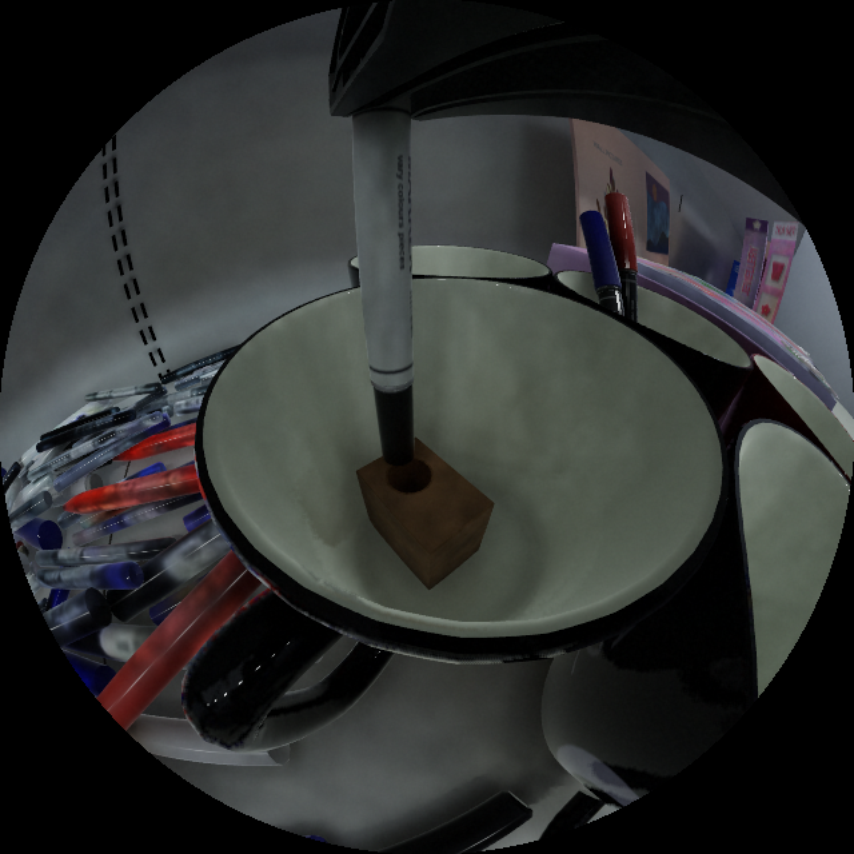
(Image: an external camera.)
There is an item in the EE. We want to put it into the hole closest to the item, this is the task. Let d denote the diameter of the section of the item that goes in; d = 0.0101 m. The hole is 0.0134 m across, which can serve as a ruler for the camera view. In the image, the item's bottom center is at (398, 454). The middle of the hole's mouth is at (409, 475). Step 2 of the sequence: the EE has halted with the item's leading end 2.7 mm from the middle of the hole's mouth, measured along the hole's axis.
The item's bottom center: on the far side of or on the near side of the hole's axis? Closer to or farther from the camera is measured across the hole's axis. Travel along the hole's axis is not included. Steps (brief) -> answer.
Bottom at (398, 454), hole at (409, 475)
Gap along the axis ≈ 2.7 mm
Pushed straight in, it lands at (399, 460)
Its miss has a component of 15.2 px to the far side
Scale that way ≈ 2.44 px/mm
Offset = 15.2 / 2.44 = 6.2 mm
Answer: Far side
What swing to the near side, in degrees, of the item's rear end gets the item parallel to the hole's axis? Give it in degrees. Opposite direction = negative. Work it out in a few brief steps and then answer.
Bottom at (398, 454)
50 mm back along its center line: (386, 292)
If it were straight, that would be at (386, 292)
The difference has a component of 0.0 px to the near side
At about 1.2 px/mm, that's 0.0 / 1.2 = 0.0 mm
Its rear end leans asin(0.0 / 50) = 0° that way
Answer: 0
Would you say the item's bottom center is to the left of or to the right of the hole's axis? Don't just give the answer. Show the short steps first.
Bottom at (398, 454), hole at (409, 475)
Gap along the axis ≈ 2.7 mm
Pushed straight in, it lands at (399, 460)
Its miss has a component of 8.9 px left
Scale that way ≈ 3.22 px/mm
Offset = 8.9 / 3.22 = 2.8 mm
Answer: Left
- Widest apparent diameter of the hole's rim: 44 px
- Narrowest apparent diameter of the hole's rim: 34 px
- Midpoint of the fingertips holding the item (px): (373, 86)
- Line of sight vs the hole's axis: 39°
